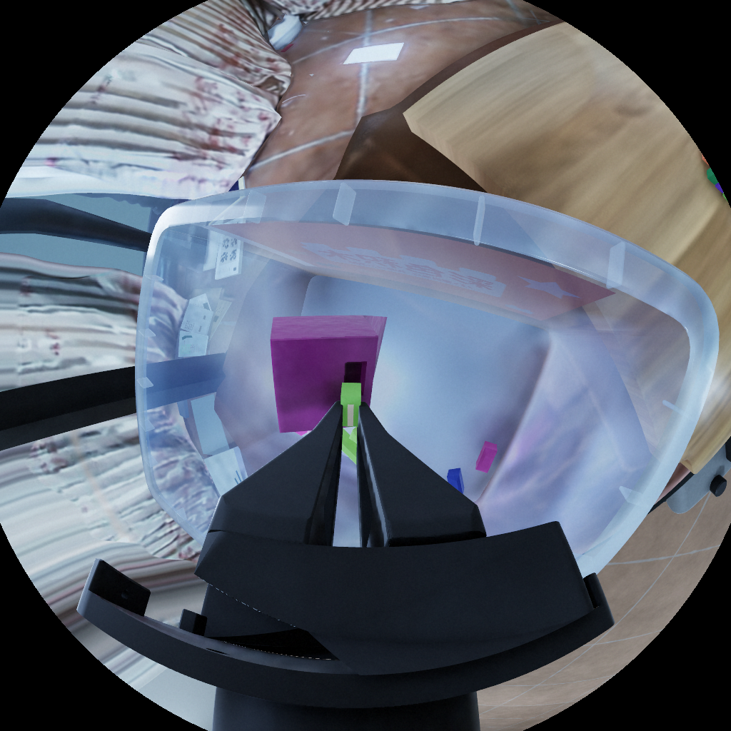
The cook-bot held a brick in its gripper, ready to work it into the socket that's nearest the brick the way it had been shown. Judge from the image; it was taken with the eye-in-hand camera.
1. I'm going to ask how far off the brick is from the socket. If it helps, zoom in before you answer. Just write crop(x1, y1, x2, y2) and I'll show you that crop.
crop(290, 340, 390, 440)
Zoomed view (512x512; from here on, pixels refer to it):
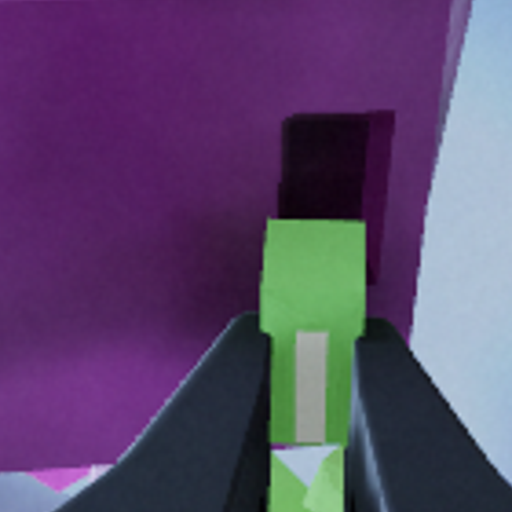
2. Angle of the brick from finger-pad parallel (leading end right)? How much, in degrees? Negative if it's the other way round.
0
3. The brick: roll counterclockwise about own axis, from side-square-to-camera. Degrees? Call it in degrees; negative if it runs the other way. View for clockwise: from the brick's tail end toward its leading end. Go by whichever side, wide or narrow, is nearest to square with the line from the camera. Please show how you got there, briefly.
Across its leading end, its midline runs from [267, 297] to [361, 300]
Square to the camera, that would run from [267, 296] to [361, 300]
So it's rolled about 1° counterclockwise
Answer: 1
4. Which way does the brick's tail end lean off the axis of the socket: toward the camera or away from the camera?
toward
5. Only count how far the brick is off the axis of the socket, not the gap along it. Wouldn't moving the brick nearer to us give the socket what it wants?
Yes
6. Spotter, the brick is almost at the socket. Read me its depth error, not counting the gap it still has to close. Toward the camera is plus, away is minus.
-5.7 mm
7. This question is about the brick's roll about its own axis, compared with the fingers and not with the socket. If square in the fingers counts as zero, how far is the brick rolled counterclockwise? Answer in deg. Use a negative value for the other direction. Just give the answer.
1
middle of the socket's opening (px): [332, 204]
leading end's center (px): [314, 299]
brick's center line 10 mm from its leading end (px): [311, 373]
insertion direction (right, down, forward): [-0.26, -0.48, 0.84]
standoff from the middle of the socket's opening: 4.0 mm
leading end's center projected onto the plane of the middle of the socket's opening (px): [304, 272]
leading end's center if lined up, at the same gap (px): [343, 229]
